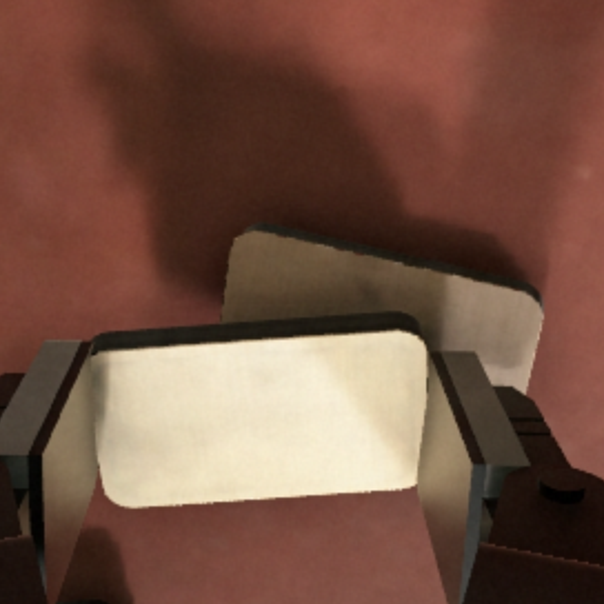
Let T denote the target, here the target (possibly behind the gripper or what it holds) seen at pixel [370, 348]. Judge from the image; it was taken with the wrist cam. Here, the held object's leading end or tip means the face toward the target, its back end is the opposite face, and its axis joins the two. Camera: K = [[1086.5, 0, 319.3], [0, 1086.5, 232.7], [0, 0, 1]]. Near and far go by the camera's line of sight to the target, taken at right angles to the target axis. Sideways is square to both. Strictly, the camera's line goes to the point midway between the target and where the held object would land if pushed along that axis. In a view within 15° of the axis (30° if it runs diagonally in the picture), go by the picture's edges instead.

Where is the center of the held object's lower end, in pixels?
(260, 402)
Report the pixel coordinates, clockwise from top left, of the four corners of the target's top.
(231, 223), (550, 295), (508, 473), (207, 396)
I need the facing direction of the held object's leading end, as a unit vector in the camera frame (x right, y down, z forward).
[-0.03, -0.50, 0.87]
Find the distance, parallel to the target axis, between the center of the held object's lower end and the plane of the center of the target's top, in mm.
11 mm
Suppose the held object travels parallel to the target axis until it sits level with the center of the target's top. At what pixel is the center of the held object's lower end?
(281, 371)
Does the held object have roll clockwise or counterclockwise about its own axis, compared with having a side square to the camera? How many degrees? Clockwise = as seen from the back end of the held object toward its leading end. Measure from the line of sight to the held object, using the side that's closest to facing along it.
Counterclockwise, 7°
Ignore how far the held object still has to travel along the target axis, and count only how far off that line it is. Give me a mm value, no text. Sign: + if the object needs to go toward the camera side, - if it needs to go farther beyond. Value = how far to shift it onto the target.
11
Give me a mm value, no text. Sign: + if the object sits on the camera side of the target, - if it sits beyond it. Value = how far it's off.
-11
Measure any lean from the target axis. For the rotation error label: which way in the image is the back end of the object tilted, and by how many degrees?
Right, 20°
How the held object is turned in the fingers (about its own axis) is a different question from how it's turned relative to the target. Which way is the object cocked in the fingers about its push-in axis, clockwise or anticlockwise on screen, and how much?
anticlockwise, 7°
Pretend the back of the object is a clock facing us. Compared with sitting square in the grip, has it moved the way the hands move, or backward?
It has moved backward, 7°.
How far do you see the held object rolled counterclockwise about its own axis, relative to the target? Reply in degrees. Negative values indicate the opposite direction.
+12
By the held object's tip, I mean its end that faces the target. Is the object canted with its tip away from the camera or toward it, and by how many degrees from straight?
Tip toward the camera, 6°
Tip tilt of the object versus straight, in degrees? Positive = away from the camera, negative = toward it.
-6°
